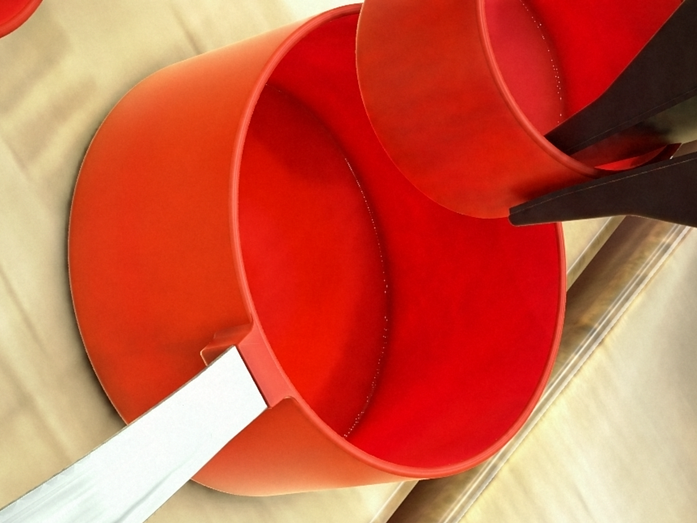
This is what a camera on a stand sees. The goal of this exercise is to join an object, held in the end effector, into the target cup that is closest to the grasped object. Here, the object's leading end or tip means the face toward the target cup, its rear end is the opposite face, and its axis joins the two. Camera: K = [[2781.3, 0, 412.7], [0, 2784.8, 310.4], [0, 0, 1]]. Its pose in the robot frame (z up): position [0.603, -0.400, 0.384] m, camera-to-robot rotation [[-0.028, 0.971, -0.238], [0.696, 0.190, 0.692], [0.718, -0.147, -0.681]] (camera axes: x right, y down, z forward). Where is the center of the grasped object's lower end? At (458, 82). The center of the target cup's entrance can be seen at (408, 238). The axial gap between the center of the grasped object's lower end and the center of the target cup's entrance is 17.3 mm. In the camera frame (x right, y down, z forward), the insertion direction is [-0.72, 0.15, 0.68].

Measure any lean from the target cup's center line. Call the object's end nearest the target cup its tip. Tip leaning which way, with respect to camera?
Away from the camera.
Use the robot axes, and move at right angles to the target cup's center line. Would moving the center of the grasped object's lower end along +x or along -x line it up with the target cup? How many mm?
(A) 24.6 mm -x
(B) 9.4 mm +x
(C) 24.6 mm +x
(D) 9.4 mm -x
C
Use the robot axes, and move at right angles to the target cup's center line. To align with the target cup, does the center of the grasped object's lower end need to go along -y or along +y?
+y
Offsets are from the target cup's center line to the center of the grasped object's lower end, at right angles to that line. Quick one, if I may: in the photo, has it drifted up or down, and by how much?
Up, 25.0 mm
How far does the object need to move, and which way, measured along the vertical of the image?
25.0 mm toward the bottom
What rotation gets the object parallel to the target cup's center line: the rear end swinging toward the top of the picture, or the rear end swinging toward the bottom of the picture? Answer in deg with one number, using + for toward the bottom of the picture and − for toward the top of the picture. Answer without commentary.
4
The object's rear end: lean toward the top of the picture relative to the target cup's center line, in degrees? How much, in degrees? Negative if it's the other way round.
4
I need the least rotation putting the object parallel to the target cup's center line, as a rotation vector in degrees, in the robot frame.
[-6, 2, 0]
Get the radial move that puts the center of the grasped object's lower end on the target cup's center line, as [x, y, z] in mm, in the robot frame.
[24.6, 6.0, 0.0]
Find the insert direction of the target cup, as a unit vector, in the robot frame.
[0.00, 0.00, -1.00]
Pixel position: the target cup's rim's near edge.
(248, 283)
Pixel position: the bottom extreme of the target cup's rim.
(465, 461)
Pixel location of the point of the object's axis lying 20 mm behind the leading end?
(533, 53)
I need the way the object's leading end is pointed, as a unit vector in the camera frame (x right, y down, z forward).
[-0.64, 0.19, 0.74]
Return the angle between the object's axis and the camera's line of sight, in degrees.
45°
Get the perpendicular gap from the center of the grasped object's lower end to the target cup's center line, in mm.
25.3 mm
